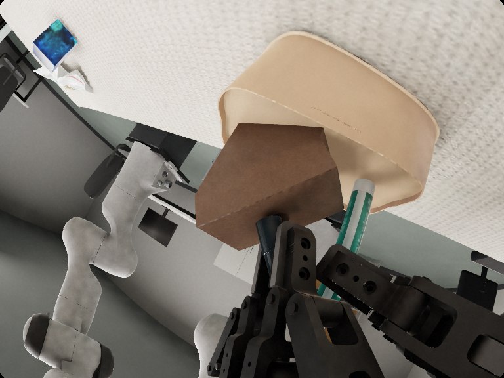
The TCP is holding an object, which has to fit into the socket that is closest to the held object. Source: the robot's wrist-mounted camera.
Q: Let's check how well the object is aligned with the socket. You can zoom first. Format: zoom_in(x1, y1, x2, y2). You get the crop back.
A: zoom_in(200, 160, 300, 260)
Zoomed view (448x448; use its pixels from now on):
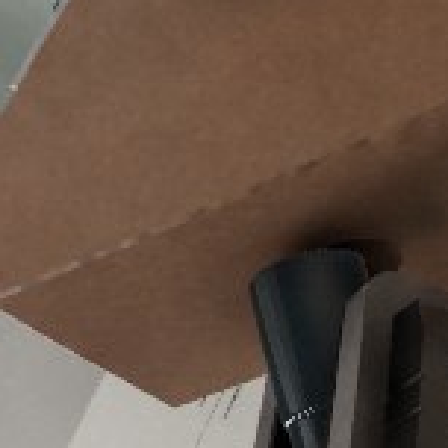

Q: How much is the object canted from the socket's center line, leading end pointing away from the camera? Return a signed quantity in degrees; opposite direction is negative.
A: -7

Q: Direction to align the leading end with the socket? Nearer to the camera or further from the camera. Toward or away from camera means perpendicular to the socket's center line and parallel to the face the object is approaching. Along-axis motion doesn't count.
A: further

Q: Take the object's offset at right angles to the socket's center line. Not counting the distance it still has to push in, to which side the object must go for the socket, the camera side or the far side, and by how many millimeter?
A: To the far side, 8 mm.

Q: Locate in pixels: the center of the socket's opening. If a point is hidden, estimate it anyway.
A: (345,271)

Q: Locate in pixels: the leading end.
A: (305,274)

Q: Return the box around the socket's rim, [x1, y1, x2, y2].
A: [285, 238, 403, 301]

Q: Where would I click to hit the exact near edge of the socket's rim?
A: (338,243)

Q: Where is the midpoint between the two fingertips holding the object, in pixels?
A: (382,382)

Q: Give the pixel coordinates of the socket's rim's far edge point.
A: (351,297)

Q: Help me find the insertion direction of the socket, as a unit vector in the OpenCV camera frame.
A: [-0.18, -0.78, 0.60]

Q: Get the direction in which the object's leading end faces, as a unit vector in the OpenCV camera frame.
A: [-0.22, -0.84, 0.50]

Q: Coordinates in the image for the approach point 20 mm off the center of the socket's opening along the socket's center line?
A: (381,400)

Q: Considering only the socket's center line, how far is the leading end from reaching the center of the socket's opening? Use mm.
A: 3 mm

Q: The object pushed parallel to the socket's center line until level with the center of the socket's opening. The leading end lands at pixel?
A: (300,255)

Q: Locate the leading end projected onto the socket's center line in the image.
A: (350,290)
